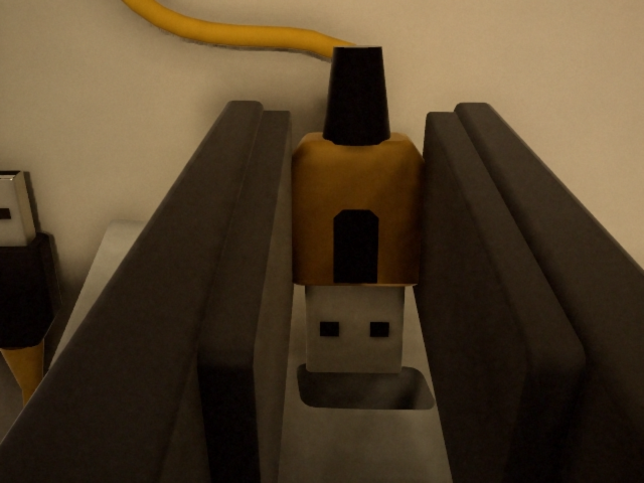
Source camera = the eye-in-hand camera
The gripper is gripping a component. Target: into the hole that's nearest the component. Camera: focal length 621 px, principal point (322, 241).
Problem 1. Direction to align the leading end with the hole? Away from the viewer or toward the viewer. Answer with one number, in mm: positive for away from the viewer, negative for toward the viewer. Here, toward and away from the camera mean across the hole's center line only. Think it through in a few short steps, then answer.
Leading end at (353, 363), hole at (364, 385)
Gap along the axis ≈ 2.9 mm
Pushed straight in, it lands at (349, 381)
Its miss has a component of 0.6 px away from the viewer
Scale that way ≈ 4.73 px/mm
Offset = 0.6 / 4.73 = 0.1 mm
Answer: -0.1
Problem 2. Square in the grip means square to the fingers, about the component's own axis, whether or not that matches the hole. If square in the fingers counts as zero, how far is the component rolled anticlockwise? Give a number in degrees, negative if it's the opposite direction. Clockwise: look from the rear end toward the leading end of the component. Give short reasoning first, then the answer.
Across its leading end, its midline runs from (307, 363) to (400, 364)
Square in the fingers, that would run from (306, 363) to (400, 363)
So it's rolled about 1° clockwise
Answer: -1
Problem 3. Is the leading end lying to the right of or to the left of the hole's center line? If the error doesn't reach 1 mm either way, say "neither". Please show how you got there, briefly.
Leading end at (353, 363), hole at (364, 385)
Gap along the axis ≈ 2.9 mm
Pushed straight in, it lands at (349, 381)
Its miss has a component of 15.4 px to the left
Scale that way ≈ 7.7 px/mm
Offset = 15.4 / 7.7 = 2.0 mm
Answer: left
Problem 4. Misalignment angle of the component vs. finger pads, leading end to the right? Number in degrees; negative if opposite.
1
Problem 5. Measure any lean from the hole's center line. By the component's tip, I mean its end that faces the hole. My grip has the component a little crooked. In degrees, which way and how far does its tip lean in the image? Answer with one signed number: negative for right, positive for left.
-9°
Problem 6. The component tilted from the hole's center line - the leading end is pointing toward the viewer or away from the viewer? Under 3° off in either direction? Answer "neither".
toward
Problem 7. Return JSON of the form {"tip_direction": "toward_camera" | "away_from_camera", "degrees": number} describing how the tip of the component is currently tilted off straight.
{"tip_direction": "toward_camera", "degrees": 4}
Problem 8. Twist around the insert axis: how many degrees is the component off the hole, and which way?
10°, clockwise
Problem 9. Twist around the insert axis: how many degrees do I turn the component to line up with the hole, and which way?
10°, counterclockwise
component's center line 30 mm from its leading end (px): (356, 130)
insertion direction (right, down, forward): [-0.14, 0.89, 0.42]
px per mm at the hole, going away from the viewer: 4.7
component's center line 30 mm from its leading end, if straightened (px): (398, 139)
